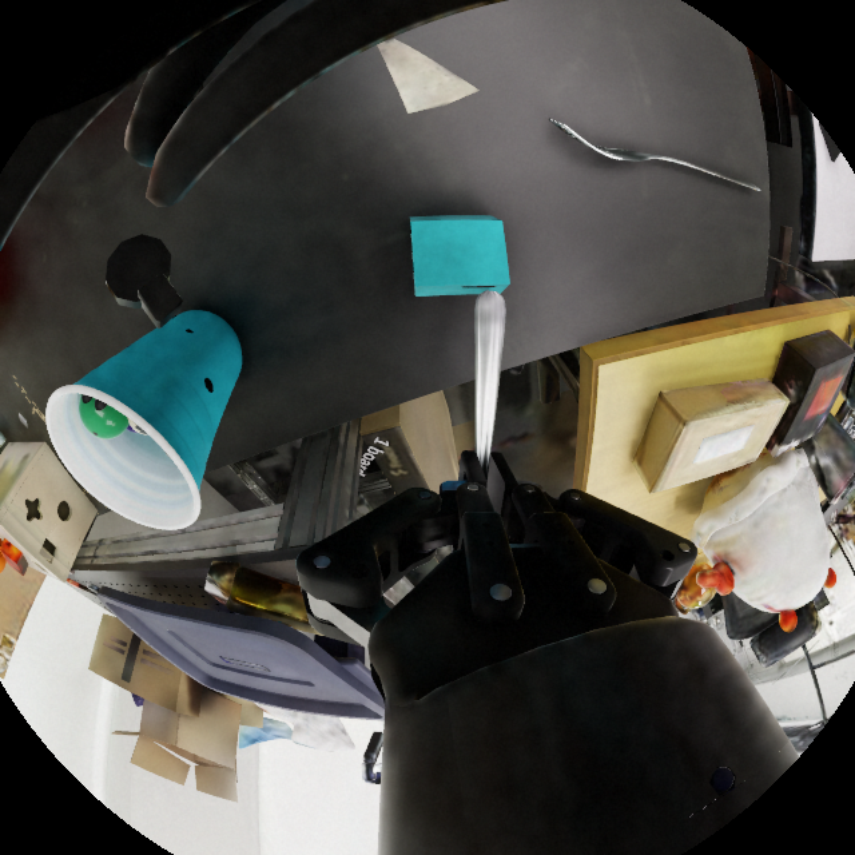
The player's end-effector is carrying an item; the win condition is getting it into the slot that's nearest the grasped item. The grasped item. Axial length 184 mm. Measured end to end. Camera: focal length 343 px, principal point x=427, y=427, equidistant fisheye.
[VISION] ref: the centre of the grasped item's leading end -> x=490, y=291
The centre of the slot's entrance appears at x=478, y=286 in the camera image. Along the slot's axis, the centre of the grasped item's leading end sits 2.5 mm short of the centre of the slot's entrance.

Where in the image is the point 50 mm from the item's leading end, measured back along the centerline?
x=487, y=393

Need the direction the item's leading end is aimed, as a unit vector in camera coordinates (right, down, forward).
[0.03, -0.99, -0.17]

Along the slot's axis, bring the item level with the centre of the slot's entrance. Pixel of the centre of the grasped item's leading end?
x=490, y=286

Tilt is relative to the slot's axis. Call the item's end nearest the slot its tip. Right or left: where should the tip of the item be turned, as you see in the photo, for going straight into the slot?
left

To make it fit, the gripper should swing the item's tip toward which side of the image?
Left

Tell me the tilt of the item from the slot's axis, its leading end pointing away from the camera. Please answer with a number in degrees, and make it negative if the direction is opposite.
-1

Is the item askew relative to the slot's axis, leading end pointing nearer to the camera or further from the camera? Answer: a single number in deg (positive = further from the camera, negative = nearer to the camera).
-1
